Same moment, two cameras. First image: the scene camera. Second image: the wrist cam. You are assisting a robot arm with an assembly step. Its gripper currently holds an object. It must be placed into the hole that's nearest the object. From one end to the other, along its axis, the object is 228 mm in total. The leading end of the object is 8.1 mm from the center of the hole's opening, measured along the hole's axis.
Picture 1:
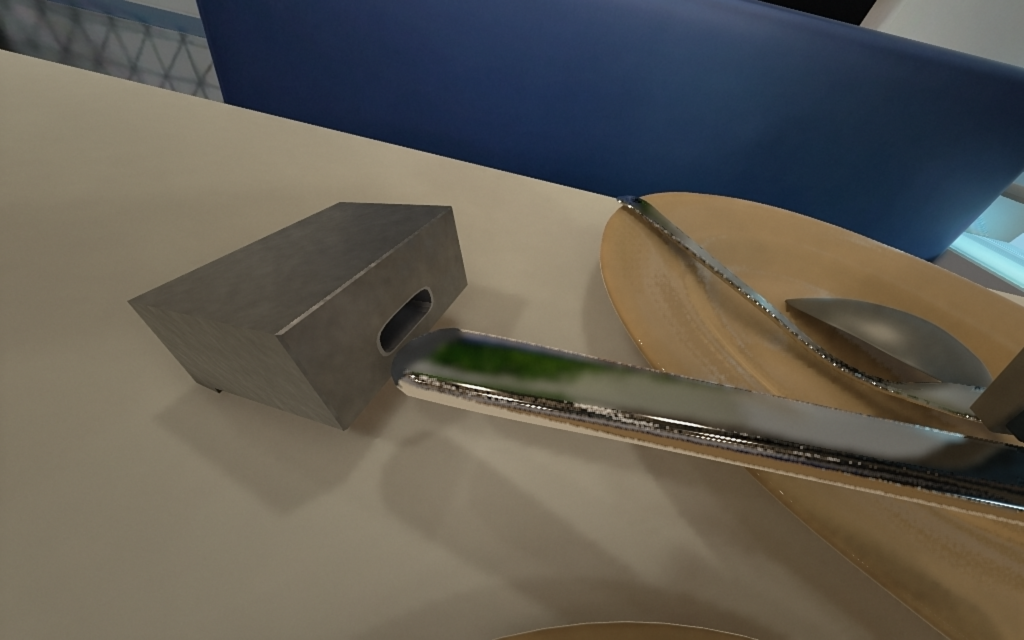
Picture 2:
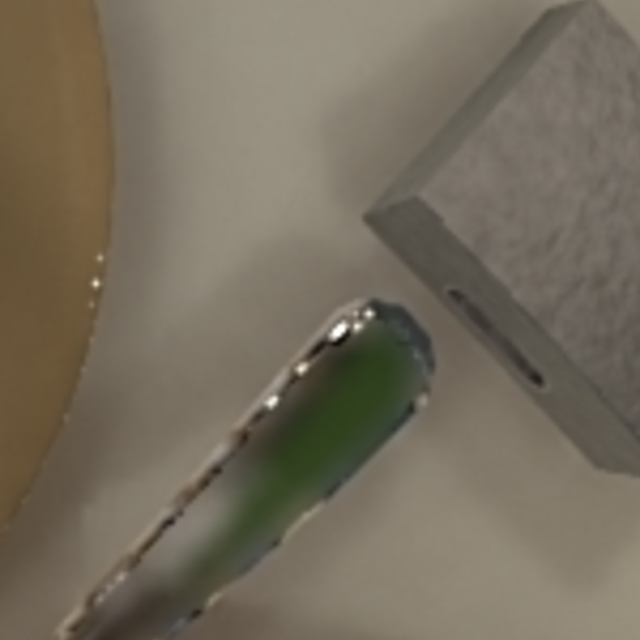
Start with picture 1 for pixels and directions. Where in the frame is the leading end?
(405,351)
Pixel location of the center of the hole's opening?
(408,317)
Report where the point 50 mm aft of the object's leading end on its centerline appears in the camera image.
(667,408)
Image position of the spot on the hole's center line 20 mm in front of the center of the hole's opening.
(481,330)
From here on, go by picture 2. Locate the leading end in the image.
(414,322)
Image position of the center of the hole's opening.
(498,339)
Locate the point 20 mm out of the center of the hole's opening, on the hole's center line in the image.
(411,437)
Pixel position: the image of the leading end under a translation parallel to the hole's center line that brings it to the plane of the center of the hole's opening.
(449,282)
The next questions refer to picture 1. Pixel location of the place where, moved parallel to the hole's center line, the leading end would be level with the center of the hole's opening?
(374,345)
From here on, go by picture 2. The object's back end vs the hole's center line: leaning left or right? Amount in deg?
left, 0.6°
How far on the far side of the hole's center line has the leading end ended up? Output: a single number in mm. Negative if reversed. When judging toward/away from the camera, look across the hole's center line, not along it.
-4.5
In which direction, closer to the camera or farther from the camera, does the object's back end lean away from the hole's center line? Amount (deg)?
closer, 0.7°
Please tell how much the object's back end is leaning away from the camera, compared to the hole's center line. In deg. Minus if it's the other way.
-0.7
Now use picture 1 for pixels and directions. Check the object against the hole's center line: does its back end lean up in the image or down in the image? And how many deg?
down, 0.2°
